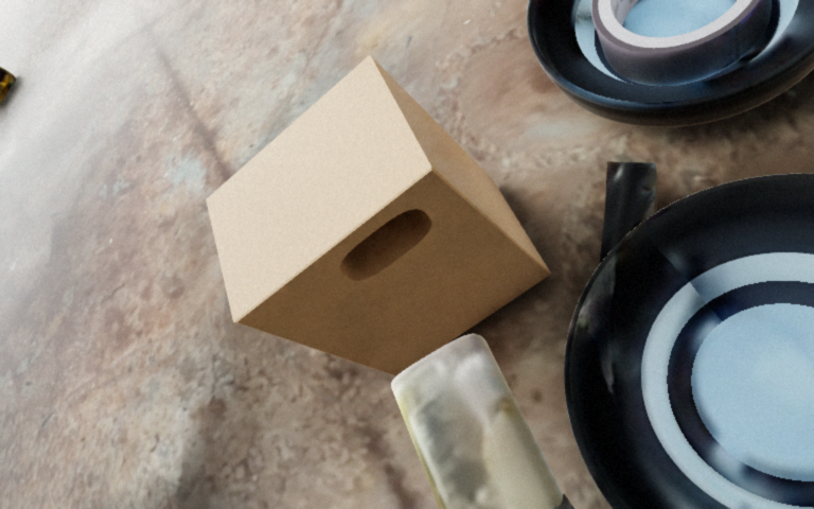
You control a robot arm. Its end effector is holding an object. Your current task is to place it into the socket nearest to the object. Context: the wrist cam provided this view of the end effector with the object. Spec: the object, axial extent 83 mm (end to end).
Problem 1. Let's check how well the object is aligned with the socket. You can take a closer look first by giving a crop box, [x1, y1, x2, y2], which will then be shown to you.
[240, 59, 690, 509]
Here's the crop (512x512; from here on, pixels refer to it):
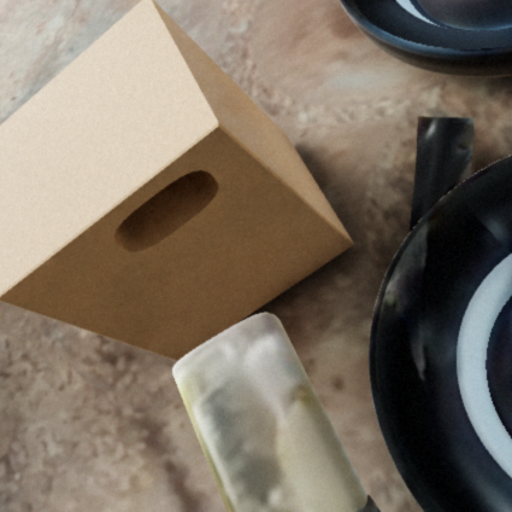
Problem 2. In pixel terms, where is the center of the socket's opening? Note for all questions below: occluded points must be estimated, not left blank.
(166, 213)
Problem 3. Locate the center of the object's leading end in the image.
(222, 341)
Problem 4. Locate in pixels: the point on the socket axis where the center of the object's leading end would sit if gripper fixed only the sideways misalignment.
(221, 340)
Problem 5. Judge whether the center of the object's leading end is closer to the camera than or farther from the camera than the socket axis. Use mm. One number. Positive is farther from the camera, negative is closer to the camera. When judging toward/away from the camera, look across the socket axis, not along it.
+0.4
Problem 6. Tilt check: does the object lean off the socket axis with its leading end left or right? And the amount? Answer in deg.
1.0° left
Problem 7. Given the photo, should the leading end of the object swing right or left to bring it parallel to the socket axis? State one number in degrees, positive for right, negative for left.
+1.0
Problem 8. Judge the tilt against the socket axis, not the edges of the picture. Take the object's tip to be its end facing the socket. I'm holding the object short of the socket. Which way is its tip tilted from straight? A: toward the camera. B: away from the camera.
A
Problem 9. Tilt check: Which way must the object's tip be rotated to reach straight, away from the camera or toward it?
The tip must be rotated 3.9° away from the camera.
